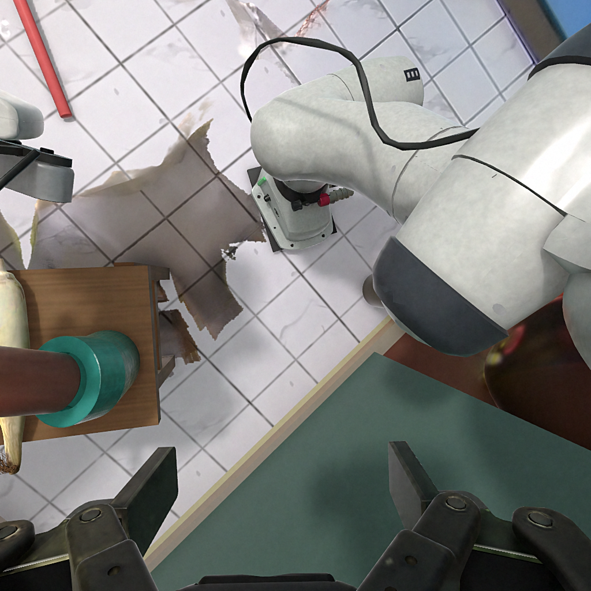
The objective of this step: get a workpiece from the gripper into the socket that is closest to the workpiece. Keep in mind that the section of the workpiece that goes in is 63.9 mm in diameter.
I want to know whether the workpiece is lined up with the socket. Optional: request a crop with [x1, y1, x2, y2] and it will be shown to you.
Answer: [0, 330, 120, 450]
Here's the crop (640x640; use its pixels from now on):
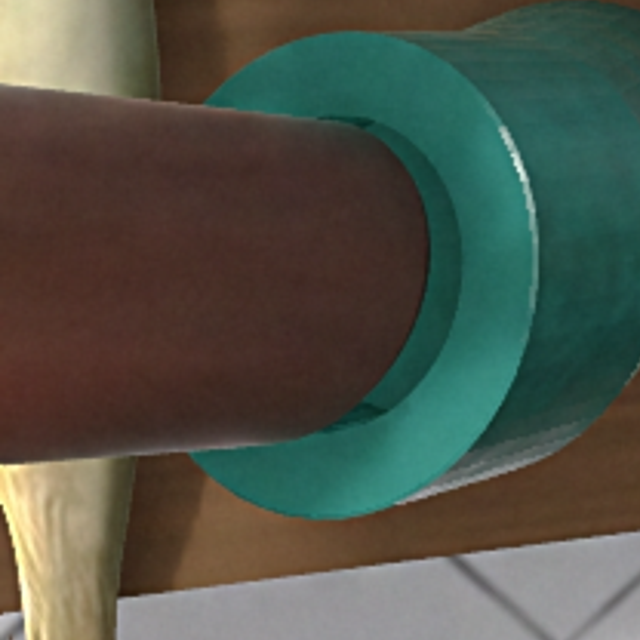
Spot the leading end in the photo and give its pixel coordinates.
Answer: [306, 278]
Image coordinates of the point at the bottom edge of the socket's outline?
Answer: [335, 432]
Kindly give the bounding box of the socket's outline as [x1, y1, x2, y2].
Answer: [200, 115, 462, 432]
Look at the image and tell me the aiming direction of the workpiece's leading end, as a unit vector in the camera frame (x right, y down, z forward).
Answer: [0.23, 0.25, 0.94]
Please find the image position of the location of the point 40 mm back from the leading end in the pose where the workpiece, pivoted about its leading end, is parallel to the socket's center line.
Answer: [116, 307]
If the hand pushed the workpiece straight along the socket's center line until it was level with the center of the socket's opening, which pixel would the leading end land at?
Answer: [330, 275]
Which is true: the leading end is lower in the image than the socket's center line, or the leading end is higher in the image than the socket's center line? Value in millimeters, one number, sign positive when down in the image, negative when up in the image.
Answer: 0.7
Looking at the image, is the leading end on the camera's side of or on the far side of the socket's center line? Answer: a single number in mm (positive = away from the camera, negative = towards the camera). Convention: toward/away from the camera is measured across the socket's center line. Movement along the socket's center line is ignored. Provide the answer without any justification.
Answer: -0.4
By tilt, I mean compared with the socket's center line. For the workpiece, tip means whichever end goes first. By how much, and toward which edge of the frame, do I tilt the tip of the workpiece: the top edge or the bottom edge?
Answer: 8° toward the top edge
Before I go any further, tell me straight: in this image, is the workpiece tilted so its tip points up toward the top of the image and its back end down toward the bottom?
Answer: No
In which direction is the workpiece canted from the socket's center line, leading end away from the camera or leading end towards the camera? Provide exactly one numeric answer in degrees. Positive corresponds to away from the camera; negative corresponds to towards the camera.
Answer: 0
